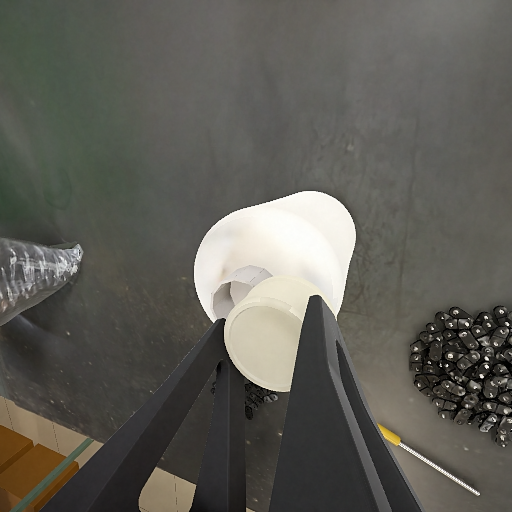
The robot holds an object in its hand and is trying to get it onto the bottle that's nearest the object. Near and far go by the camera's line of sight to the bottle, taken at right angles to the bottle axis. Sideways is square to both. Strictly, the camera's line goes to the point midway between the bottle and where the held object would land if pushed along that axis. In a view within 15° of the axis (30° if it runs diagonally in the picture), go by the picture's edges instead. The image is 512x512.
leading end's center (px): [289, 318]
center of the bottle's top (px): [238, 308]
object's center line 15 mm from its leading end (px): [277, 334]
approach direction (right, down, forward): [0.35, -0.26, 0.90]
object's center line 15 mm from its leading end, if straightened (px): [279, 336]
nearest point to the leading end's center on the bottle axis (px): [232, 316]
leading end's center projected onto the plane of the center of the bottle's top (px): [293, 310]
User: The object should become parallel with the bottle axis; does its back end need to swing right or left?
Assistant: right
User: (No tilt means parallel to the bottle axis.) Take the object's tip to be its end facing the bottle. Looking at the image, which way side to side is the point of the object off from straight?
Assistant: Right
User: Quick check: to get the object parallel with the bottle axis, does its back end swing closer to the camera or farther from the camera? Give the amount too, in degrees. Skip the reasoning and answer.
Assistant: 1° farther
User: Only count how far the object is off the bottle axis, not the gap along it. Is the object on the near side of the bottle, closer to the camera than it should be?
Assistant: Yes
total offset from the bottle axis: 28 mm
